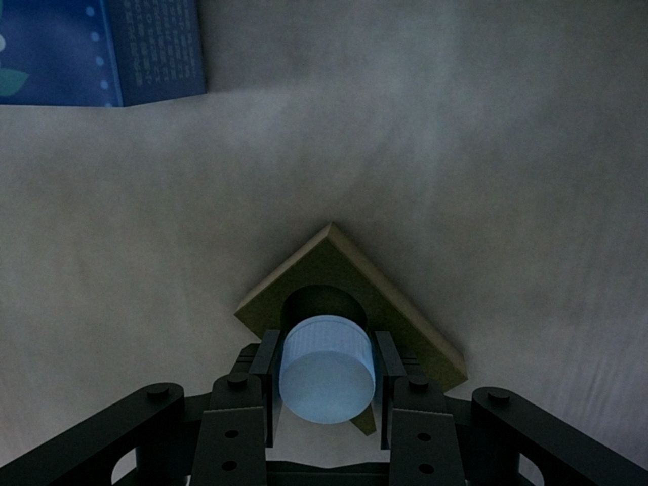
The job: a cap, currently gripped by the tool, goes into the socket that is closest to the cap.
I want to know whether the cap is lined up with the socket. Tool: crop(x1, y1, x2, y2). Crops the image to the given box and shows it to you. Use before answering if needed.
crop(200, 260, 400, 460)
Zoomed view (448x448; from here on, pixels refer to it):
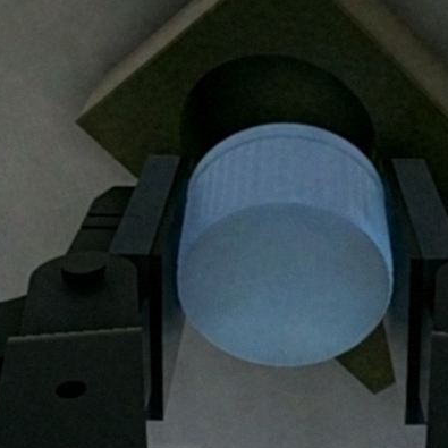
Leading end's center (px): (285,206)
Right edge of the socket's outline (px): (372,167)
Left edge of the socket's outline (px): (180,115)
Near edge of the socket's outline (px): (296,58)
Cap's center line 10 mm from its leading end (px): (284,250)
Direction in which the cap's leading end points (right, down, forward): [0.01, -0.41, 0.91]
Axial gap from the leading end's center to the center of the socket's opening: 12.1 mm
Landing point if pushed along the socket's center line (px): (296,159)
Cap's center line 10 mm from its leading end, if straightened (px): (274,249)
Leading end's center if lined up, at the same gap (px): (263,186)
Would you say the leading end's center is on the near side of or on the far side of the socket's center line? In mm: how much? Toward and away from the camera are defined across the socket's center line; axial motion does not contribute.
2.5 mm to the far side
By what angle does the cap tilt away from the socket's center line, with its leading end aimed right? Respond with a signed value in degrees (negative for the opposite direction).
-8
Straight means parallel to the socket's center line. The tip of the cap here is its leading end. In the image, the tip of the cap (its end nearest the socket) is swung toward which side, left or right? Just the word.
left
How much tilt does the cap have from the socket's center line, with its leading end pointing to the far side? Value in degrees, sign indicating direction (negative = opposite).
2
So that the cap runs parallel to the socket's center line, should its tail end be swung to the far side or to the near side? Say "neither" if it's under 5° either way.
neither
